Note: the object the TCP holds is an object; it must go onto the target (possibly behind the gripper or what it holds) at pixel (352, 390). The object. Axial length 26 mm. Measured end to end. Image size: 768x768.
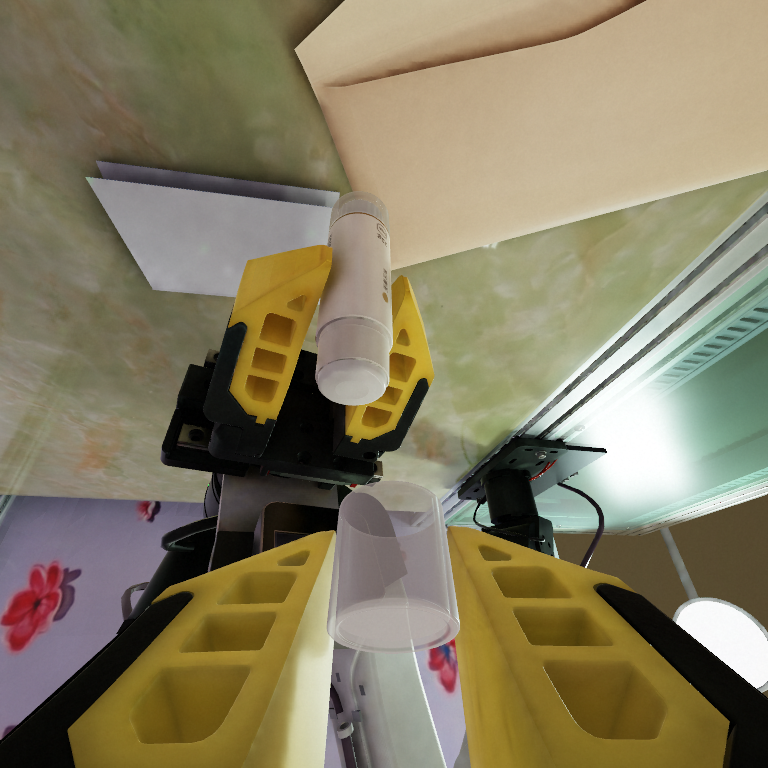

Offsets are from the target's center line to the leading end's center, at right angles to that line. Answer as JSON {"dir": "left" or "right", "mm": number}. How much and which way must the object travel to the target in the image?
{"dir": "left", "mm": 10}
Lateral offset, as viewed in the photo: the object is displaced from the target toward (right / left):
Right
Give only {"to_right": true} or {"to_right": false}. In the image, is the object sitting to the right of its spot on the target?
{"to_right": true}
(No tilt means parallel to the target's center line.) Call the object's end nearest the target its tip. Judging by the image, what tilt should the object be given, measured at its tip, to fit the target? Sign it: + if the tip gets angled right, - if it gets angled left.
-2°
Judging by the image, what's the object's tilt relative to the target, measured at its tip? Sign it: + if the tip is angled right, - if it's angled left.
2°
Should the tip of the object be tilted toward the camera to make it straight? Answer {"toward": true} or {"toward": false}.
{"toward": true}
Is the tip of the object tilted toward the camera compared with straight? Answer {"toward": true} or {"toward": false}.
{"toward": false}
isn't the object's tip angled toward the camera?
no
